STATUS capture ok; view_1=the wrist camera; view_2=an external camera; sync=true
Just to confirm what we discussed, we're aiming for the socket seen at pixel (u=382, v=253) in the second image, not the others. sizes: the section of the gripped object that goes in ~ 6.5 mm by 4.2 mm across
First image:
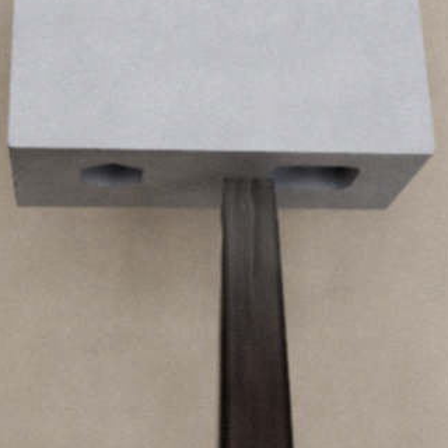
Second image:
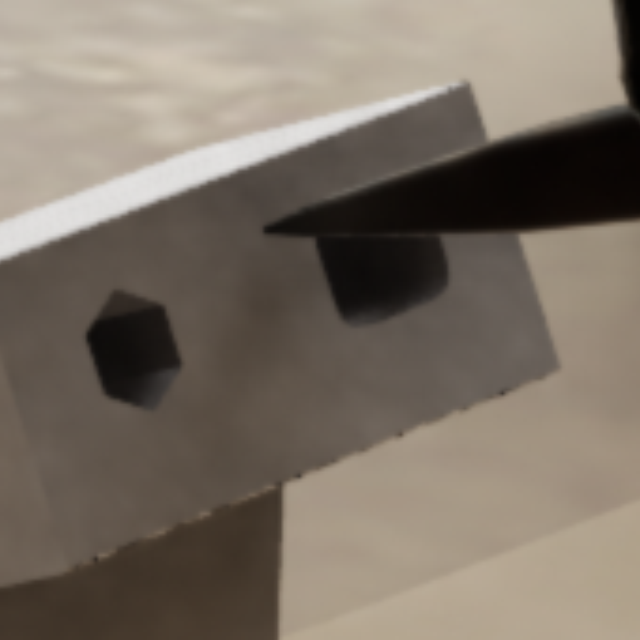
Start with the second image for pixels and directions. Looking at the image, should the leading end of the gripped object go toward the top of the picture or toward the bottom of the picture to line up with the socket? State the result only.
Down
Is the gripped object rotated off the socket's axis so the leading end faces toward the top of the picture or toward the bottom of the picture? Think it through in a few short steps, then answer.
Leading end at (293, 218)
30 mm back along its center line: (638, 159)
If it were straight, that would be at (635, 134)
The difference has a component of 24.9 px toward the bottom of the picture
At about 17.13 px/mm, that's 24.9 / 17.13 = 1.5 mm
Its rear end leans asin(1.5 / 30) = 3° that way, so its leading end points toward the top of the picture
Answer: Up
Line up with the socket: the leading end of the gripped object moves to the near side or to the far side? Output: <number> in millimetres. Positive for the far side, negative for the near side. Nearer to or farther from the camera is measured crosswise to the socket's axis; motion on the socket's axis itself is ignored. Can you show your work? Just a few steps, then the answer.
The second image: leading end at (293, 218), socket at (382, 253)
The first image: leading end at (248, 178), socket at (310, 178)
Let g be the gap along the axis, d the offset away from the second image's camera, and s the offset downward in the second image
s ≈ -3.3 mm
In the second image it looks -4.7 mm out along the axis: 0.69 g + 0.73 d = -4.7
In the first image it looks -6.5 mm across the axis (right is positive): 0.95 d - 0.32 s = -6.5
Solving: g = 1.6 mm, d = -8.0 mm
Answer: 8.0
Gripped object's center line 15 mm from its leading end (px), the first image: (251, 321)
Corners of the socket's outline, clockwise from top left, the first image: (271, 165), (363, 166), (347, 190), (260, 189)
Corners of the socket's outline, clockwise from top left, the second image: (306, 215), (418, 171), (456, 291), (345, 335)
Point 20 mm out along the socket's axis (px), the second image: (607, 199)
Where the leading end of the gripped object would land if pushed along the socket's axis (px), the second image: (275, 223)
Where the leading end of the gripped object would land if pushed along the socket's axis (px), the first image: (247, 164)
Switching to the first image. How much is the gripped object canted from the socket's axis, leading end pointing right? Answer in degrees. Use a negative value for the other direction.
1
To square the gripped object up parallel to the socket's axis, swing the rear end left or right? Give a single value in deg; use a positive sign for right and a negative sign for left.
1
